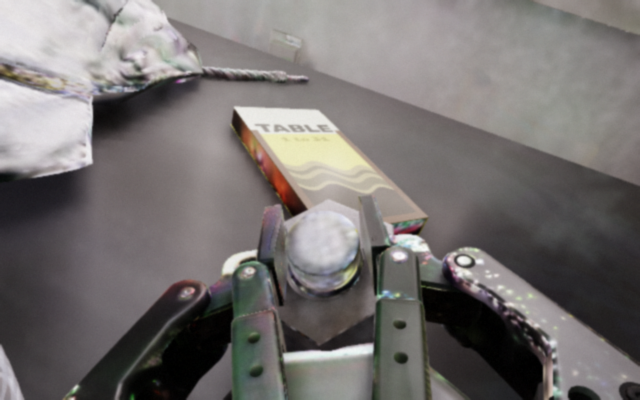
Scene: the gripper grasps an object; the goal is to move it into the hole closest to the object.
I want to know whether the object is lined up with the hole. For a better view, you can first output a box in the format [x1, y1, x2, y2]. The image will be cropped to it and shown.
[240, 190, 400, 350]
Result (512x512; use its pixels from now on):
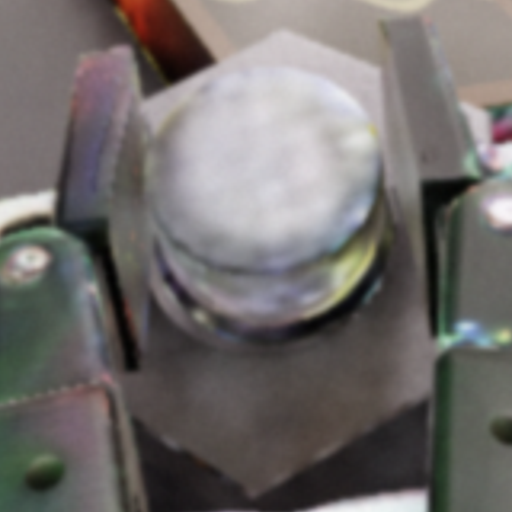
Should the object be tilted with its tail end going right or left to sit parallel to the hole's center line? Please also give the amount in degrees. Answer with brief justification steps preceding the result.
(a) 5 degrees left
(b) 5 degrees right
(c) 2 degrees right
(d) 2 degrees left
Leading end at (273, 232)
10 mm back along its center line: (266, 195)
If it were straight, that would be at (259, 194)
The difference has a component of 6.0 px right
At about 7.86 px/mm, that's 6.0 / 7.86 = 0.8 mm
Its tail end leans asin(0.8 / 10) = 5° that way, so its leading end points left
Answer: a
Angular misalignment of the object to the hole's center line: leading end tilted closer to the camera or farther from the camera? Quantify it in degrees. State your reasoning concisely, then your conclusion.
Leading end at (273, 232)
10 mm back along its center line: (266, 195)
If it were straight, that would be at (259, 194)
The difference has a component of 3.6 px closer to the camera
At about 6.66 px/mm, that's 3.6 / 6.66 = 0.5 mm
Its tail end leans asin(0.5 / 10) = 3° that way, so its leading end points farther from the camera
Answer: Farther, 3 degrees
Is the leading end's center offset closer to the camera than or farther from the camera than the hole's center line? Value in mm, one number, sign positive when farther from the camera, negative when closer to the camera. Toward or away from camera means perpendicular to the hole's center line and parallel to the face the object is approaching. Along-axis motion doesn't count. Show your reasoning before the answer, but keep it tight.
Leading end at (273, 232), hole at (268, 231)
Gap along the axis ≈ 2.9 mm
Pushed straight in, it lands at (277, 242)
Its miss has a component of 13.7 px closer to the camera
Scale that way ≈ 6.4 px/mm
Offset = 13.7 / 6.4 = 2.1 mm
Answer: -2.1
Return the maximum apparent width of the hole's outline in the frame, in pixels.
257 px
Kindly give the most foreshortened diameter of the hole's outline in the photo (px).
222 px
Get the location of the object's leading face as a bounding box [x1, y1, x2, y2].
[155, 130, 394, 347]
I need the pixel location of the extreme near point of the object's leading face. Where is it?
(312, 340)
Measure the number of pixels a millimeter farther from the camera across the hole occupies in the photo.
6.3
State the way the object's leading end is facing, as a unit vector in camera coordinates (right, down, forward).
[0.10, 0.60, 0.79]
